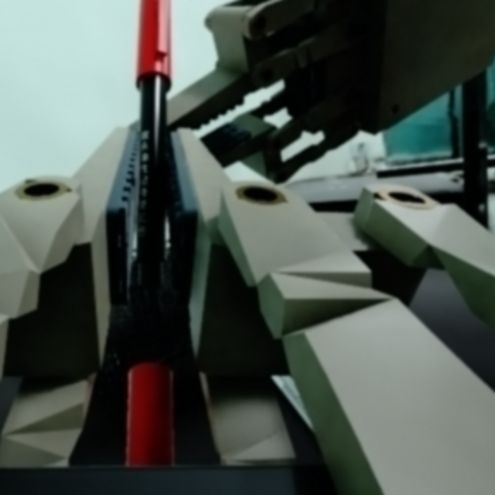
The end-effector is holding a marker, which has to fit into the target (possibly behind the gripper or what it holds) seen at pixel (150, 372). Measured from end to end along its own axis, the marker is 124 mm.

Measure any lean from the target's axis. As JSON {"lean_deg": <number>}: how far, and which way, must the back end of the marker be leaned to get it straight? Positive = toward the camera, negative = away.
{"lean_deg": -28}

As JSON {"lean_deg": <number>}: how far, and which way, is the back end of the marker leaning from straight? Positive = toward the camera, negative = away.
{"lean_deg": 28}

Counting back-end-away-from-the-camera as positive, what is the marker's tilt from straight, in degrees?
-28 degrees

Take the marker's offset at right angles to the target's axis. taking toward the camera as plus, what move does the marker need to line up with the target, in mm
+2.4 mm

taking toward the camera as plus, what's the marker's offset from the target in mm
-2.4 mm

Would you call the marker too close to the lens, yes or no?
No
